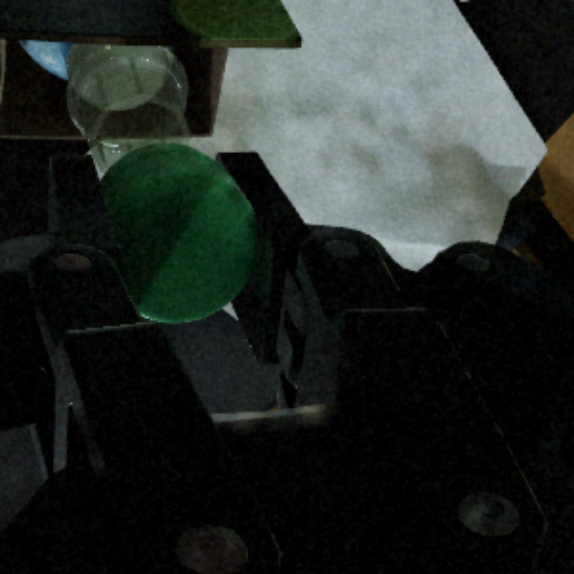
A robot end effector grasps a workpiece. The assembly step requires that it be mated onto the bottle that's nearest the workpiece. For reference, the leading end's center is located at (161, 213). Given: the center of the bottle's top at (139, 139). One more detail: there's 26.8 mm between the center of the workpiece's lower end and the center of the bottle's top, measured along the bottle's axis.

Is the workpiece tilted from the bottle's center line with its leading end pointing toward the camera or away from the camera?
away
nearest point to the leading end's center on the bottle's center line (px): (160, 222)

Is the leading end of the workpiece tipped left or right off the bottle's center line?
left

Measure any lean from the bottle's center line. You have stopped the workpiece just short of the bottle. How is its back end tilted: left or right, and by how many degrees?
Right, 6°
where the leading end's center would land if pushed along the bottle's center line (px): (140, 130)

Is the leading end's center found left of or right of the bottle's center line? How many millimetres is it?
1 mm right

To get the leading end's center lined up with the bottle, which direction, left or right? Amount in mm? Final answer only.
1 mm left

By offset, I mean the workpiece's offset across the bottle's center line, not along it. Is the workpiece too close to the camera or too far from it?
Too close

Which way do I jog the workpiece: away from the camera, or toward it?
away
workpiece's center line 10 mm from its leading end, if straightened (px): (171, 249)
